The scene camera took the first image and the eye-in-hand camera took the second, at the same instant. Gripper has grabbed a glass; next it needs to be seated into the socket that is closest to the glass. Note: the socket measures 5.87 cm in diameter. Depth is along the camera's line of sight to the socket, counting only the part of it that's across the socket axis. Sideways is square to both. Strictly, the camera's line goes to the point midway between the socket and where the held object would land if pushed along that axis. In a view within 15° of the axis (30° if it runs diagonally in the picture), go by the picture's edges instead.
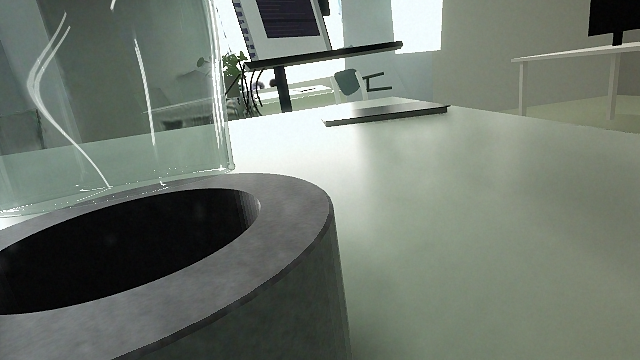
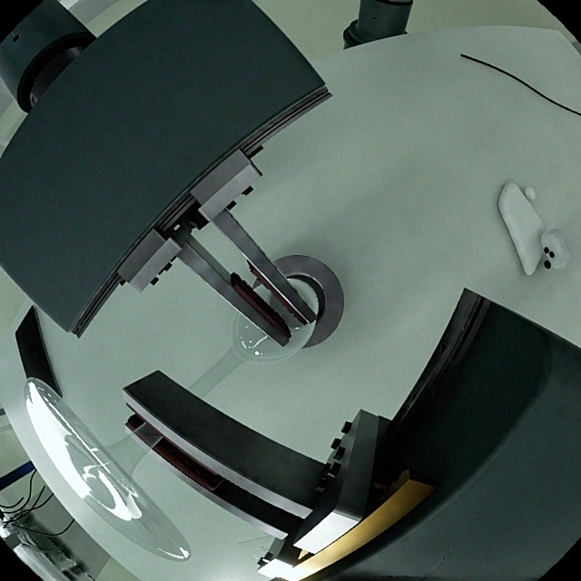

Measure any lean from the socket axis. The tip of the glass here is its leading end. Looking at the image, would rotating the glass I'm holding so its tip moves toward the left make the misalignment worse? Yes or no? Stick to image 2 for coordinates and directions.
No
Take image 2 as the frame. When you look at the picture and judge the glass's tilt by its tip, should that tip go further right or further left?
The tip should go further left.
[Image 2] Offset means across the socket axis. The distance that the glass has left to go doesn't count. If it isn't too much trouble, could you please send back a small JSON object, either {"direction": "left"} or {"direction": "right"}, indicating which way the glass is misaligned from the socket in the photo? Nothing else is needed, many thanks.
{"direction": "left"}
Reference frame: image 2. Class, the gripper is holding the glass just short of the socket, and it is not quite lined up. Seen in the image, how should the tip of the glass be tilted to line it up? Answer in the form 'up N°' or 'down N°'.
down 12°
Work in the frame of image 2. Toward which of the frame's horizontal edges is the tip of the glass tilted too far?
Toward the top edge
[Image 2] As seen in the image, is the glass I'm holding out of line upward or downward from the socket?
downward
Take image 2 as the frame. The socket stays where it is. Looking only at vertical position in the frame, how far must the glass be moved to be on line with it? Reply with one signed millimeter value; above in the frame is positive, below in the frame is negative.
+2 mm
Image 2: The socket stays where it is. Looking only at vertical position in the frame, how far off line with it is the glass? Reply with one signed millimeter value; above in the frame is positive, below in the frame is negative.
-2 mm
